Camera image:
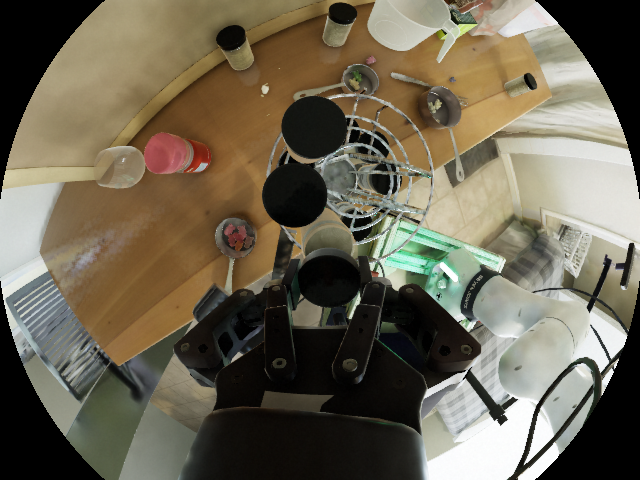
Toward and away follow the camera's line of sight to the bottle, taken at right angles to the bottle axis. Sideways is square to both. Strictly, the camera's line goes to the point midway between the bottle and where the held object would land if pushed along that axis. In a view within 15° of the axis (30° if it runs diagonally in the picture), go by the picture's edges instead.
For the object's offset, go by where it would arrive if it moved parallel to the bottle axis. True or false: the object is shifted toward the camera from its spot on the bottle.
False
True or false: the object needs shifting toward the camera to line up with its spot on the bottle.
True
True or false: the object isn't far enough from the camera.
False
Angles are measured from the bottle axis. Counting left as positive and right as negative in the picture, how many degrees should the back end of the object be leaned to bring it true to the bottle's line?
-13°
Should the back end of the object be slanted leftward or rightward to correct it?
It should be slanted rightward.
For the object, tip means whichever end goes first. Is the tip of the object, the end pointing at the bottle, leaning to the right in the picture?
Yes
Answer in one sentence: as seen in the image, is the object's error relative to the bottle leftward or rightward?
Its error is leftward.
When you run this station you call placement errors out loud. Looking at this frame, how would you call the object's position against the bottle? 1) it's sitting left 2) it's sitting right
1
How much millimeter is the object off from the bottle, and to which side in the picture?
7.2 mm to the left
